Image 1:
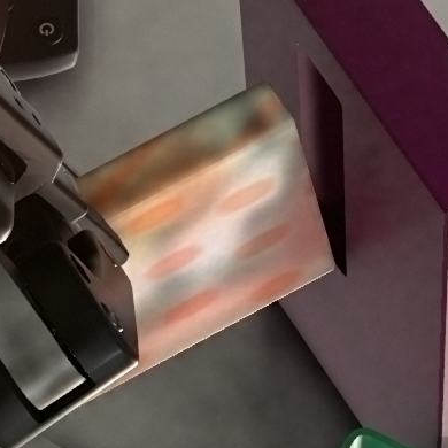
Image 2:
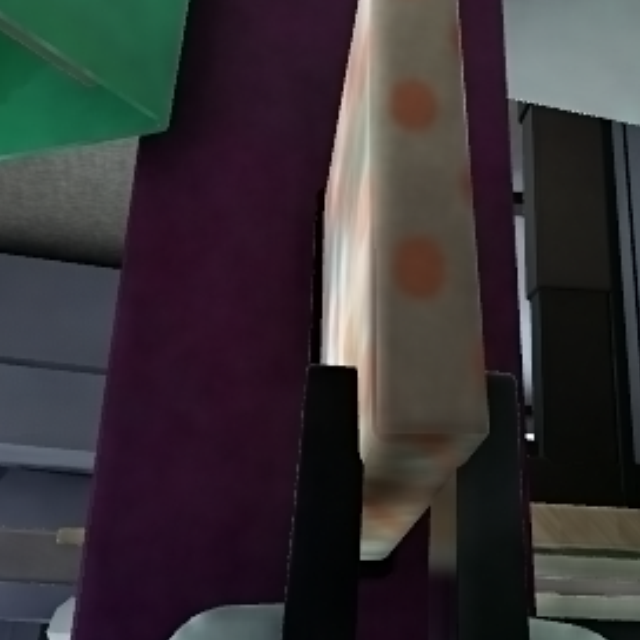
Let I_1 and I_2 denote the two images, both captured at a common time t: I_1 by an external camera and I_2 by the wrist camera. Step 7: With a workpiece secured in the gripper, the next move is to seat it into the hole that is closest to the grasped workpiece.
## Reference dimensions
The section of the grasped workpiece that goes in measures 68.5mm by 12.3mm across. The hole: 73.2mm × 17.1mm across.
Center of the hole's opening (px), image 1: (322, 165)
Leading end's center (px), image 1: (303, 176)
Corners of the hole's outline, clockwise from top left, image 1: (296, 39), (342, 104), (346, 280), (305, 219)
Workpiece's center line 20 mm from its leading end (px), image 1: (218, 224)
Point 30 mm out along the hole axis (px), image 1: (194, 233)
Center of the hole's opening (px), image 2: (353, 365)
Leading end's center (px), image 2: (353, 360)
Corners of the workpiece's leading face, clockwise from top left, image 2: (324, 198), (382, 199), (388, 560), (316, 561)
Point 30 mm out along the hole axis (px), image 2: (360, 328)
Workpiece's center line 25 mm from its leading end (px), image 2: (363, 311)
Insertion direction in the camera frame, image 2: [-0.07, 0.43, 0.90]
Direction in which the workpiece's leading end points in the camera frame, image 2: [-0.10, 0.53, 0.84]
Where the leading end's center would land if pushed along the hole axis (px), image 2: (352, 365)
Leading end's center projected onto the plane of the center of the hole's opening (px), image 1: (323, 166)

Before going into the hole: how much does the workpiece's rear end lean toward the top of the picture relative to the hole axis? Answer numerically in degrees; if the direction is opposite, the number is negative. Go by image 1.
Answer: -1

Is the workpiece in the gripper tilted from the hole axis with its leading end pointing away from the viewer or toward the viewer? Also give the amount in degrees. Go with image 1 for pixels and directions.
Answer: 7° toward

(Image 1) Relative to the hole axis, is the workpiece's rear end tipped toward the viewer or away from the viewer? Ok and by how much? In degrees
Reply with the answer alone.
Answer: 7° away
